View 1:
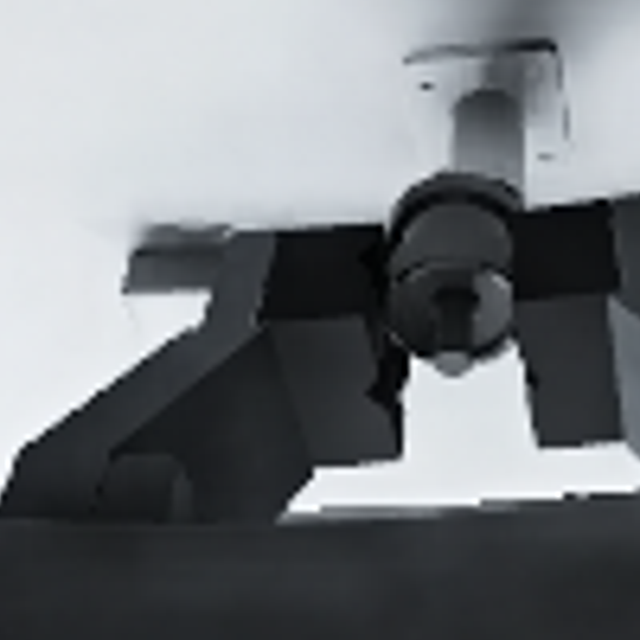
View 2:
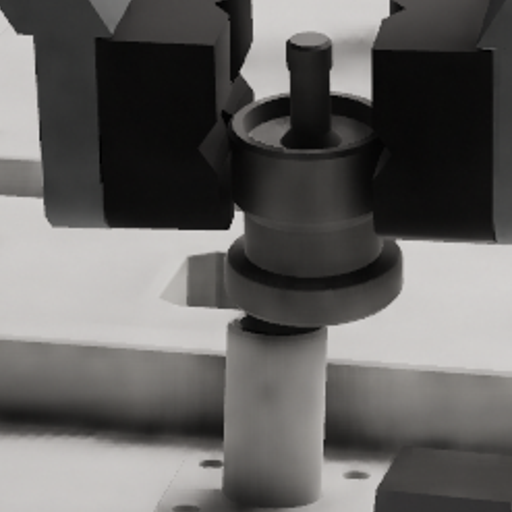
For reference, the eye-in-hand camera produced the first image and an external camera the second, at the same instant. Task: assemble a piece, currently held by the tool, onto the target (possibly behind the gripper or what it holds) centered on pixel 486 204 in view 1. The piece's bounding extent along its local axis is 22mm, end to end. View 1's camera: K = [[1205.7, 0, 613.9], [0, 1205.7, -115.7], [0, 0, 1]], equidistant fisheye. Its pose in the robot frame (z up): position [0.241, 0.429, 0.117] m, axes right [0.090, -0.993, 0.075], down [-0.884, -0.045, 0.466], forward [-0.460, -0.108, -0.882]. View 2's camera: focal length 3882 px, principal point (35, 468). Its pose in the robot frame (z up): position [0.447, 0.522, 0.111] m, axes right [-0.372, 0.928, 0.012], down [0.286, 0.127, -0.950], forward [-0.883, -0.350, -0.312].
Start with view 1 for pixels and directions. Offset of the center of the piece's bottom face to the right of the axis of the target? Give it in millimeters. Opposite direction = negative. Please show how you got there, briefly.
Leading end at (459, 229), target at (486, 204)
Gap along the axis ≈ 2.9 mm
Pushed straight on, it lands at (460, 210)
Its miss has a component of 26.1 px to the left
Scale that way ≈ 9.53 px/mm
Offset = 26.1 / 9.53 = 2.7 mm
Final answer: -2.7

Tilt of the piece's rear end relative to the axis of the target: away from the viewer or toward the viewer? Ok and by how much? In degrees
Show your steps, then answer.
If it were straight, the piece would be seen about 44° from end-on
It's seen about 33° from end-on
Its rear end leans 44 - 33 = 11° toward the viewer, so its leading end points away from the viewer
Final answer: 11 degrees toward

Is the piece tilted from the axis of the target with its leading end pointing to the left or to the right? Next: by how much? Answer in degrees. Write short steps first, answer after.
Leading end at (459, 229)
20 mm back along its center line: (453, 349)
If it were straight, that would be at (454, 379)
The difference has a component of 1.6 px to the left
At about 11.11 px/mm, that's 1.6 / 11.11 = 0.1 mm
Its rear end leans asin(0.1 / 20) = 0° that way
Final answer: 0 degrees

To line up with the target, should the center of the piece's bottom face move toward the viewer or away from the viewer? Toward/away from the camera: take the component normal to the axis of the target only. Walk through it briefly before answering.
View 1: leading end at (459, 229), target at (486, 204)
View 2: leading end at (314, 289), target at (277, 322)
Let g be the gap along the axis, d the offset away from view 1's camera, and s the offset to the right in view 1
s ≈ -2.7 mm
In view 1 it looks 2.7 mm out along the axis: 0.68 g + 0.73 d + 0.01 s = 2.7
In view 2 it looks 2.8 mm out along the axis: 0.96 g + 0.26 d + 0.08 s = 2.8
Solving: g = 2.8 mm, d = 1.1 mm
Final answer: toward
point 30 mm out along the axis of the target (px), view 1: (485, 435)
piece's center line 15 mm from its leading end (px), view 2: (310, 121)
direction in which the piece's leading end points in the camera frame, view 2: [0.05, 0.88, 0.48]
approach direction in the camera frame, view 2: [-0.01, 0.95, 0.31]
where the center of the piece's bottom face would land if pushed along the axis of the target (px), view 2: (312, 323)

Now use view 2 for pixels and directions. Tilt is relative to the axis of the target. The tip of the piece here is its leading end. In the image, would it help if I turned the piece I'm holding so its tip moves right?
No

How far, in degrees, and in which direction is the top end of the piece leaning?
3° to the left
